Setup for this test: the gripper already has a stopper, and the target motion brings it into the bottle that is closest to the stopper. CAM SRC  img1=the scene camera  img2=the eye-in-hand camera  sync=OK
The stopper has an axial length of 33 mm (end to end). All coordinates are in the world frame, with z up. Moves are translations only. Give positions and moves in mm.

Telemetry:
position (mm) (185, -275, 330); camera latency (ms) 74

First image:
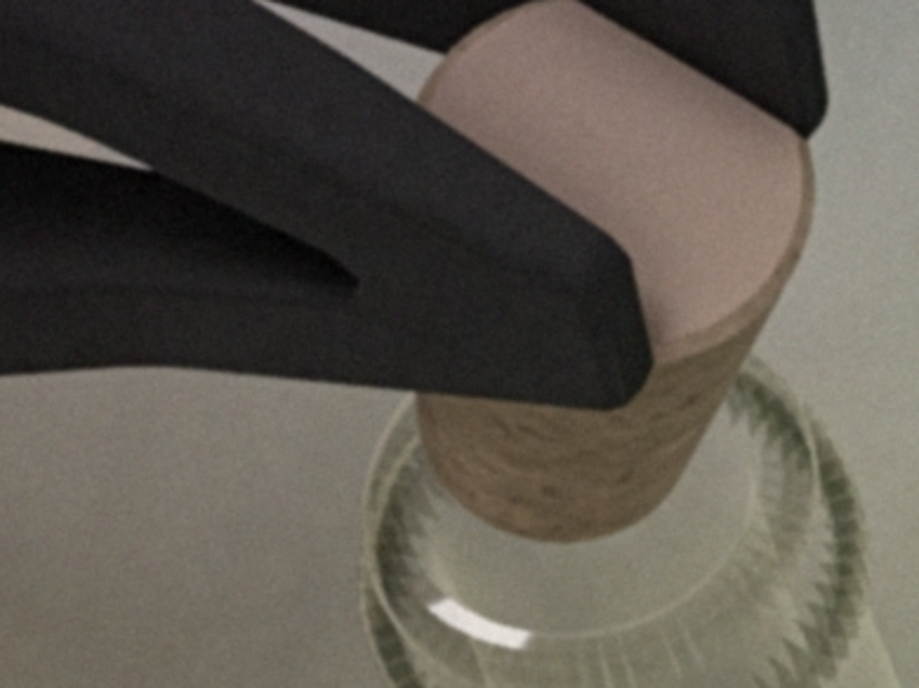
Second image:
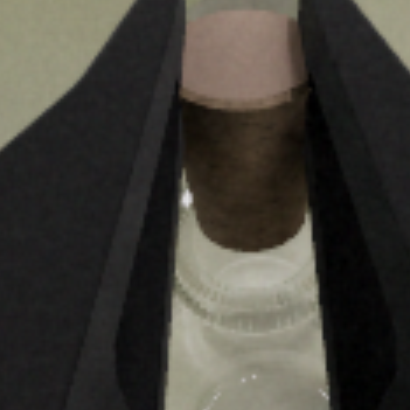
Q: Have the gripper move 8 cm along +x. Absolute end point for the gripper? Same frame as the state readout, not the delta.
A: (265, -275, 330)
